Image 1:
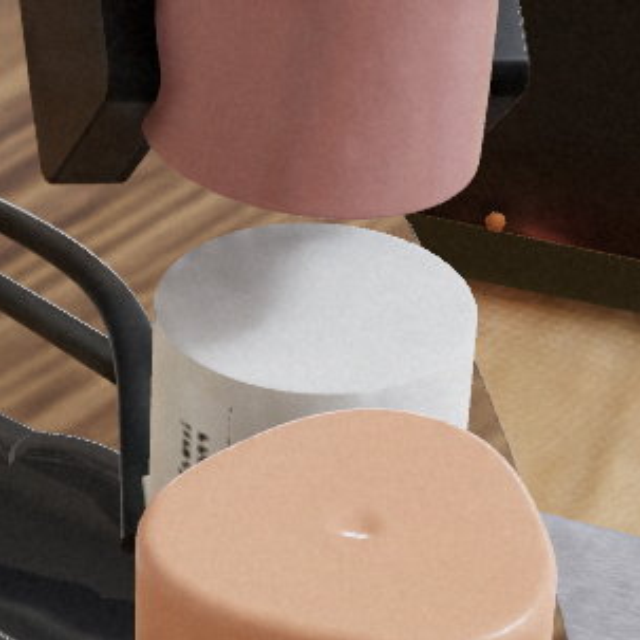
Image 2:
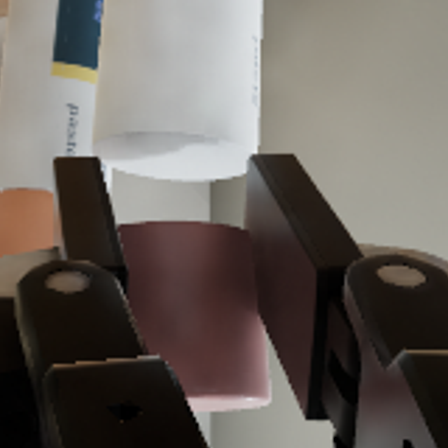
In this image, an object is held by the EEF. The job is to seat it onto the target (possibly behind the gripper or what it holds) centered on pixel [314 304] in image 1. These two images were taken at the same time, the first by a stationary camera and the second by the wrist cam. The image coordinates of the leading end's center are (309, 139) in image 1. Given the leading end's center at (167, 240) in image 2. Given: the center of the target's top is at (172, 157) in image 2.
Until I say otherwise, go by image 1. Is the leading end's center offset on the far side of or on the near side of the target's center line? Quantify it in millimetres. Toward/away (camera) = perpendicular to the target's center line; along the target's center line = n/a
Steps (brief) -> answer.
Image 1: leading end at (309, 139), target at (314, 304)
Image 2: leading end at (167, 240), target at (172, 157)
Let g be the gap along the axis, d the offset away from image 1's camera, and s the offset to the right in image 1
s ≈ -1.2 mm
In image 1 it looks 13.3 mm out along the axis: 0.85 g + 0.53 d = 13.3
In image 2 it looks 12.9 mm out along the axis: 0.96 g - 0.26 d + 0.13 s = 12.9
Solving: g = 14.2 mm, d = 2.3 mm
=> far side, 2.3 mm
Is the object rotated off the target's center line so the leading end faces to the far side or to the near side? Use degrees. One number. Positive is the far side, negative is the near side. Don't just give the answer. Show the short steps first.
If it were straight, the object would be seen about 61° from end-on
It's seen about 63° from end-on
Its rear end leans 63 - 61 = 2° to the far side, so its leading end points to the near side
=> -2
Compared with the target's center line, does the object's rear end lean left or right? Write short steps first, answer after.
Leading end at (309, 139)
10 mm back along its center line: (326, 27)
If it were straight, that would be at (315, 28)
The difference has a component of 11.5 px right
At about 12.61 px/mm, that's 11.5 / 12.61 = 0.9 mm
Its rear end leans asin(0.9 / 10) = 5° that way, so its leading end points left
=> right
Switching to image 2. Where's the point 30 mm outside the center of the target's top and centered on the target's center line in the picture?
(162, 346)
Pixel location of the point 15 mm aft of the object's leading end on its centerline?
(172, 339)
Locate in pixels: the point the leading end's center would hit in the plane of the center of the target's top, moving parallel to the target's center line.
(172, 153)
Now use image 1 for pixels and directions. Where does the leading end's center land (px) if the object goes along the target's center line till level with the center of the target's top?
(300, 289)
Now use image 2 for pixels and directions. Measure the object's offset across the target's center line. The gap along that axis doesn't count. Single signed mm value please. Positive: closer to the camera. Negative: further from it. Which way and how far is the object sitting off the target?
2.6
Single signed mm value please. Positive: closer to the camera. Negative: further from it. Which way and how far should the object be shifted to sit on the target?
-2.6
